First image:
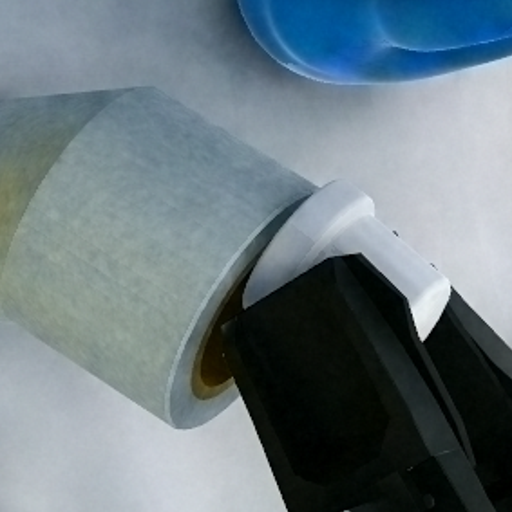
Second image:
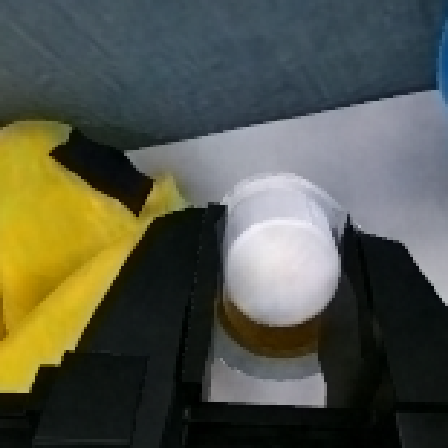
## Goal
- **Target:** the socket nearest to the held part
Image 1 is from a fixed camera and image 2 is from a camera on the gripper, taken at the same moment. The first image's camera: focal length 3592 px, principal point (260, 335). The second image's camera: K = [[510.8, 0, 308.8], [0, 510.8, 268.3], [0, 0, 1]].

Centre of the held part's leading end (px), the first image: (294, 243)
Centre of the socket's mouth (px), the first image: (253, 312)
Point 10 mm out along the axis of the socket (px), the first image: (305, 345)
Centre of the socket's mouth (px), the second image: (285, 292)
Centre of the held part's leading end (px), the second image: (274, 231)
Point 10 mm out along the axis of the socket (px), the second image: (287, 308)
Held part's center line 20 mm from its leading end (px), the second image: (281, 267)
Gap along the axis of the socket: 1.9 mm
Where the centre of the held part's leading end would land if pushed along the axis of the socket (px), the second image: (274, 230)
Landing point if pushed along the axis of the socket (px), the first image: (284, 237)

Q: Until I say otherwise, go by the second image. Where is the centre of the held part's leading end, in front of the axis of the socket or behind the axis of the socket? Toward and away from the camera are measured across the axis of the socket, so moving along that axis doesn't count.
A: In front

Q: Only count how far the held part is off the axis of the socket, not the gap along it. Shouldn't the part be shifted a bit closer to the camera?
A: No

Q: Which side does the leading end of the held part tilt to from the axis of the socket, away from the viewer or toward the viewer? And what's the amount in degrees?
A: Toward, 6°

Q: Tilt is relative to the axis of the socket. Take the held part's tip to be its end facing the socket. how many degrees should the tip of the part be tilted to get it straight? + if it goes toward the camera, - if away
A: -6°

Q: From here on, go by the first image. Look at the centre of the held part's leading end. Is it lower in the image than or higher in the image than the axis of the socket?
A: Higher

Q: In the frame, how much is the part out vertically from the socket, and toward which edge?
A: 12.3 mm, toward the top edge
